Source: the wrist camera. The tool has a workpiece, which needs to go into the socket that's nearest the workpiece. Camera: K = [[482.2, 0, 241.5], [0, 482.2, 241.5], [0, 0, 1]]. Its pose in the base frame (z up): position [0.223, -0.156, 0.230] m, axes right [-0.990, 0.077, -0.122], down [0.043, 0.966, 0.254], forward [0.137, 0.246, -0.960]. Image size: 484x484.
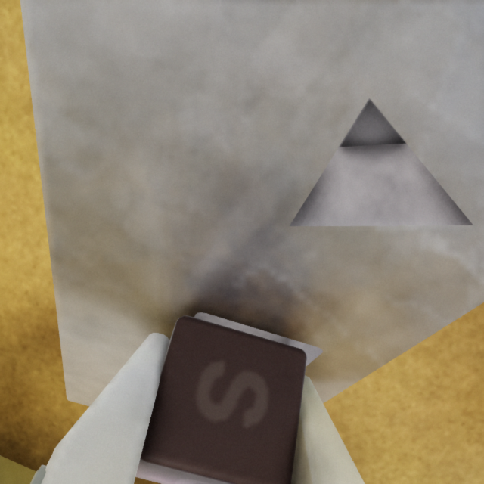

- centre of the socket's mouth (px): (244,353)
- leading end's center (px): (230,351)
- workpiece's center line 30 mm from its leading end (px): (202,477)
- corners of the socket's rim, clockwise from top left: (197,310), (326,349), (281,387), (176,356)
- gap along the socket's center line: 2.1 mm
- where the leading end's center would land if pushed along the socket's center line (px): (232,344)
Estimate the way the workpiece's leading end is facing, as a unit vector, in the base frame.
[-0.15, -0.63, -0.76]
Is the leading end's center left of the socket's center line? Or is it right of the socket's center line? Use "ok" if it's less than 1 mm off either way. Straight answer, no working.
left
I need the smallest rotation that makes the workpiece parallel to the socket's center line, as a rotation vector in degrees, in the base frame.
[1, 0, 0]
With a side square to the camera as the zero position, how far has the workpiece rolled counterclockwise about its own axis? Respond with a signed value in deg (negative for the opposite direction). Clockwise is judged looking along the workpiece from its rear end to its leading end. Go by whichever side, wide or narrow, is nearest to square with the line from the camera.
-9
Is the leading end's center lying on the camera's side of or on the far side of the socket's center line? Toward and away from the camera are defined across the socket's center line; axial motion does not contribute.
camera's side
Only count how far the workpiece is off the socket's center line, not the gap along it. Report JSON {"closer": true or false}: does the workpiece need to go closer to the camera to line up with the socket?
{"closer": false}
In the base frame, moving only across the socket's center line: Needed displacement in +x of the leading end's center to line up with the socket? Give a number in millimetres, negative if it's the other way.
-2.5
